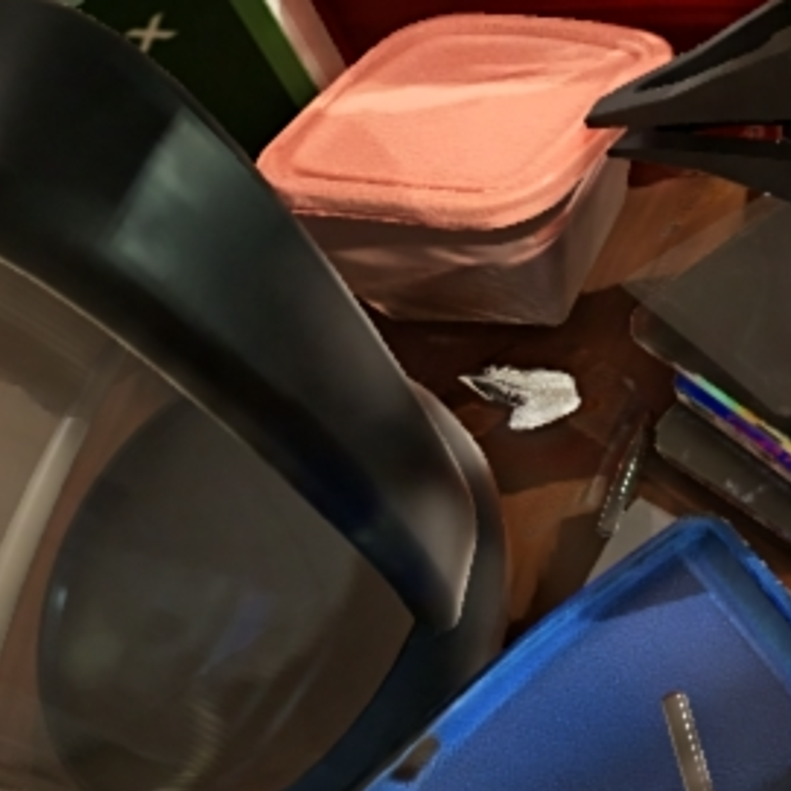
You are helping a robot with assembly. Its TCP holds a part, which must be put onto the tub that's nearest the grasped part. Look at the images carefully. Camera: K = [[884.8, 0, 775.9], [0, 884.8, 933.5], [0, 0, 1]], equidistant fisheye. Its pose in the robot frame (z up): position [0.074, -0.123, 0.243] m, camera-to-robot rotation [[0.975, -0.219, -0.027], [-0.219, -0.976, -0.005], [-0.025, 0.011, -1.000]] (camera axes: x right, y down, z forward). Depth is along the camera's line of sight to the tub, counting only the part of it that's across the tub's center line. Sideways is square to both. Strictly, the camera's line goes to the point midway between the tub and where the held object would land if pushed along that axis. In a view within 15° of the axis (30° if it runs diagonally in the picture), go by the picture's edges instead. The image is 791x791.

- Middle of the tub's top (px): [456, 141]
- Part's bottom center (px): [463, 113]
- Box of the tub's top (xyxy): [258, 56, 660, 258]
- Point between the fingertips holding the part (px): [600, 128]
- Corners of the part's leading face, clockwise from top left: [230, 209], [420, 28], [701, 55], [527, 241]
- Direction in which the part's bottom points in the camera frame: [-0.07, 0.04, 1.00]
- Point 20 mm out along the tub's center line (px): [436, 98]
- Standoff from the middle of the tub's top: 10.1 mm
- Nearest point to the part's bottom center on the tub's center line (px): [446, 120]
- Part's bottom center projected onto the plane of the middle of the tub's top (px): [472, 135]
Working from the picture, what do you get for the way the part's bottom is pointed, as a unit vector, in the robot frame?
[-0.10, -0.03, -0.99]
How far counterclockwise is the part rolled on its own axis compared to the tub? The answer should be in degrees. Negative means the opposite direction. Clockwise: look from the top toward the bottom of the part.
-8
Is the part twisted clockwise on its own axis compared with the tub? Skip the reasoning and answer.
Yes
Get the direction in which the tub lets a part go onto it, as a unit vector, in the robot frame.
[0.00, 0.00, -1.00]
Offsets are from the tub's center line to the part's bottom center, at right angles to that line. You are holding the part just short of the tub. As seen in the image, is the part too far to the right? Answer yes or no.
Yes
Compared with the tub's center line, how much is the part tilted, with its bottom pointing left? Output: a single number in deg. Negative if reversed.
+6
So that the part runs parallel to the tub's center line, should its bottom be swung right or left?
Right
